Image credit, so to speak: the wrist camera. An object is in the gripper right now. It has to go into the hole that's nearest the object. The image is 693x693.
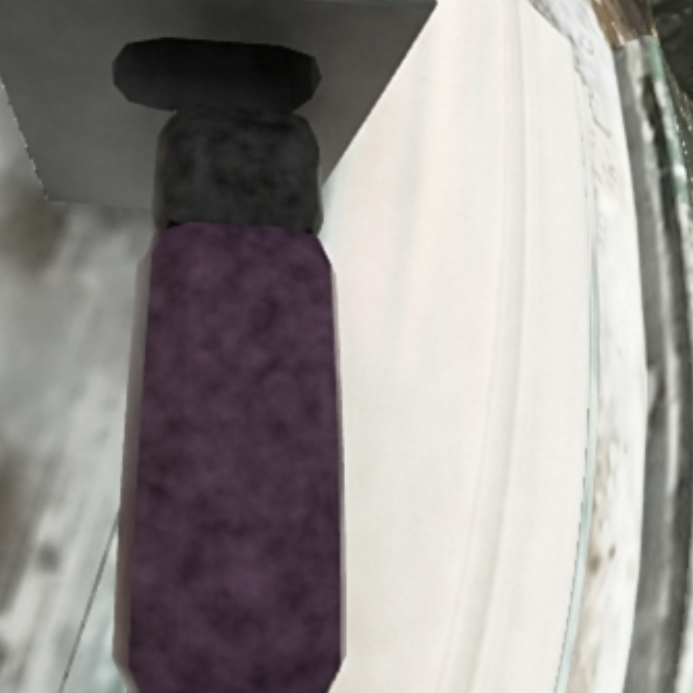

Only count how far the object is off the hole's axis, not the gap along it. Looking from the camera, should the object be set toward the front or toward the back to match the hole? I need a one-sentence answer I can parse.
It should be set toward the front.
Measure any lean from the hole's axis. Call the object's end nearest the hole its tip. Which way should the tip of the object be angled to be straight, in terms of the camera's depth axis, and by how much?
Toward the camera, 7°
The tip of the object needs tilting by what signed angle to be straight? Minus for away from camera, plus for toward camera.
+7°
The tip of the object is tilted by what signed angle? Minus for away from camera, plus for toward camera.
-7°
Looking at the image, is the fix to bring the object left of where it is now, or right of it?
The fix is to bring it left.
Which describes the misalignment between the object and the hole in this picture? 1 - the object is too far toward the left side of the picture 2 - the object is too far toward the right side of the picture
2
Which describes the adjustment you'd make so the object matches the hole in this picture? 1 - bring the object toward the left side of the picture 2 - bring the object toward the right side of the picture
1
